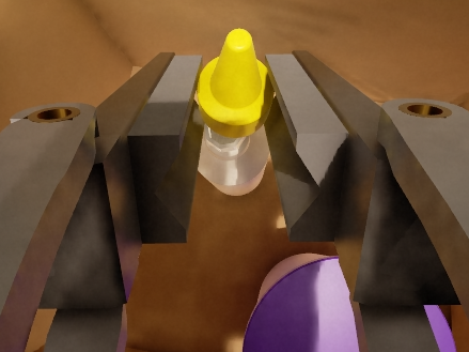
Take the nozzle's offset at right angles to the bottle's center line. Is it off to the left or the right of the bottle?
right
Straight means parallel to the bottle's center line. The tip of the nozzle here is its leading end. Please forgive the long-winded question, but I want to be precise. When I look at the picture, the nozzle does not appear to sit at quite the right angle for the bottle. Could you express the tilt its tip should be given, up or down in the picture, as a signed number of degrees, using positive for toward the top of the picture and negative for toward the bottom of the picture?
+7°
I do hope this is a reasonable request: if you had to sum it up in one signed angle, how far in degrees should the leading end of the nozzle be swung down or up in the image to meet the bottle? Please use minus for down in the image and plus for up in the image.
+7°
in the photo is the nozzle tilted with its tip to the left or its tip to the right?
left
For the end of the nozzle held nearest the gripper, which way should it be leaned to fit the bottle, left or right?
left
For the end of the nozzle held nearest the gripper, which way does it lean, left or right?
right
